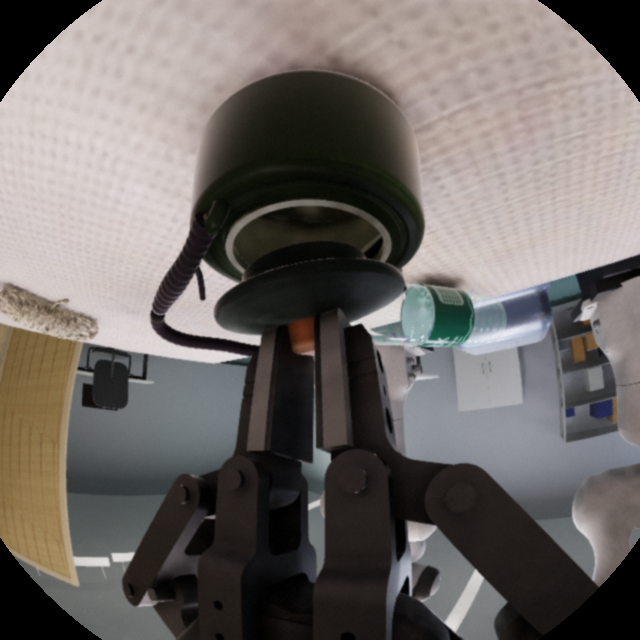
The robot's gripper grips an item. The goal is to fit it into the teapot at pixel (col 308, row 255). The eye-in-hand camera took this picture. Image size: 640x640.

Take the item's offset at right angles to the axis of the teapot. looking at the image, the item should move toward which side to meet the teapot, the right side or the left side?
the right side
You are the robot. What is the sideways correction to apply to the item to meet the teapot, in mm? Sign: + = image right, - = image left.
+1 mm
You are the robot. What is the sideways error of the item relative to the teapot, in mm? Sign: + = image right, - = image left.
-1 mm
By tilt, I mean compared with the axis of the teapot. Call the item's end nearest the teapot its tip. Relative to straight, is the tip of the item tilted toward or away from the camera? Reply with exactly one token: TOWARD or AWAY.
TOWARD
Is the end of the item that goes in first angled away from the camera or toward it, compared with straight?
toward
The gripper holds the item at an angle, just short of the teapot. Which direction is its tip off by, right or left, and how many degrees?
Left, 9 degrees
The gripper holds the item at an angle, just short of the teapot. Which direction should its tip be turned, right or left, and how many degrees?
Right, 9 degrees
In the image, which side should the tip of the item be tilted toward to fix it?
Right
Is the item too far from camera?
No
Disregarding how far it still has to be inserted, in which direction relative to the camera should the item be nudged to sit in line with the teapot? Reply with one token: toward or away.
away
